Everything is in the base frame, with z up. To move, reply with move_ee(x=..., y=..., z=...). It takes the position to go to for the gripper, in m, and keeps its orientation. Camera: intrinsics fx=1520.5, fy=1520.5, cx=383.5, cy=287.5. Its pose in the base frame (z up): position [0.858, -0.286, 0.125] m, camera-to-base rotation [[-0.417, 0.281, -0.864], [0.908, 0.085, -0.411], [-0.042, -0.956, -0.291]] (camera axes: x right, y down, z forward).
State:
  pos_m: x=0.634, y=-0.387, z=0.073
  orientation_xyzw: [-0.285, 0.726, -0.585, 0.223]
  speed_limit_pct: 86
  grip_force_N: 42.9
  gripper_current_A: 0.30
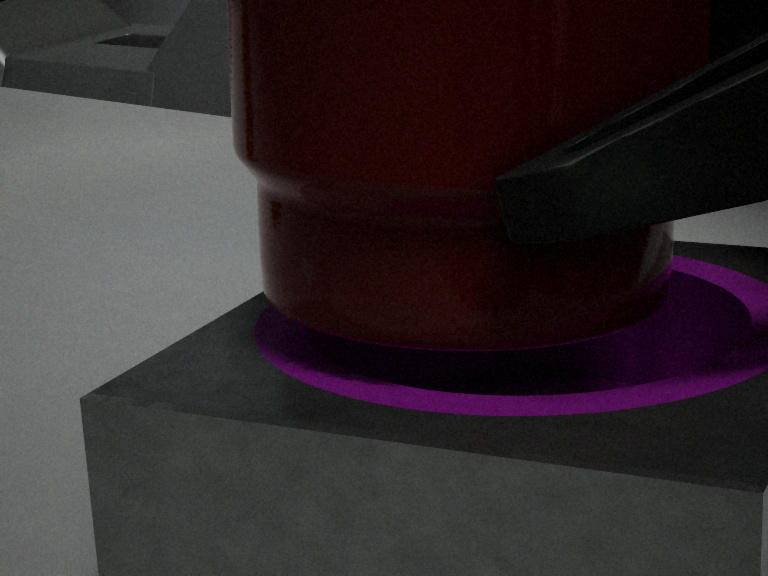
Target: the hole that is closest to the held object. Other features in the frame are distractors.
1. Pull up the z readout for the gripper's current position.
0.073
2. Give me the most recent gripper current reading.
0.30 A
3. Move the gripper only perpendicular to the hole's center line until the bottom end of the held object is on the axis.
move_ee(x=0.628, y=-0.379, z=0.073)
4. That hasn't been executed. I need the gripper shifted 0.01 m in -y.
move_ee(x=0.634, y=-0.397, z=0.073)
